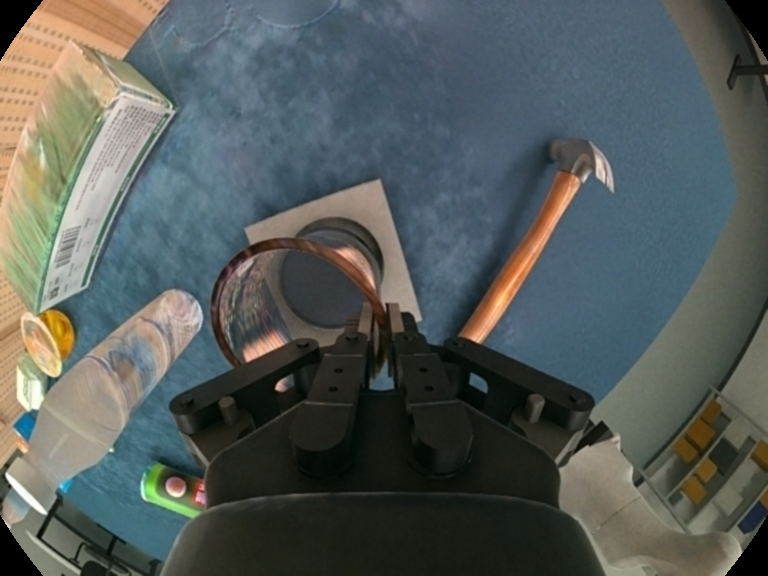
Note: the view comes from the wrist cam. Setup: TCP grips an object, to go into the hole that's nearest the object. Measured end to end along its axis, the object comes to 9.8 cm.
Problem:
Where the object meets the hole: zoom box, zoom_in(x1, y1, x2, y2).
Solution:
zoom_in(230, 160, 480, 410)
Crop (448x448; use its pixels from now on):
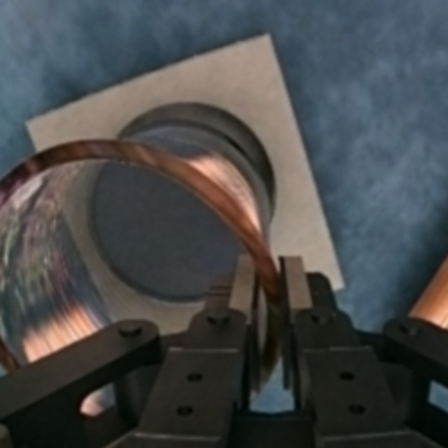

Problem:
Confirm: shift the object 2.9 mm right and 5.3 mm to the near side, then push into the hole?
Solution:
Not yet. Swing the object's back end 8° right, pivoting on its leading end. Then make that move, and guide it straight in.
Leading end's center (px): [177, 214]
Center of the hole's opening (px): [187, 194]
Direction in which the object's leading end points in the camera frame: [0.02, -0.29, 0.96]

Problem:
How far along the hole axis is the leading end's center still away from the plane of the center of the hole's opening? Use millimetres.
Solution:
Unclear from this far: roughly 0 to 26 mm. A closer look would settle it.
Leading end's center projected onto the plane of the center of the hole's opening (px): [179, 204]
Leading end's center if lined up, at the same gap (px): [185, 203]
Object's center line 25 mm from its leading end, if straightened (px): [173, 234]
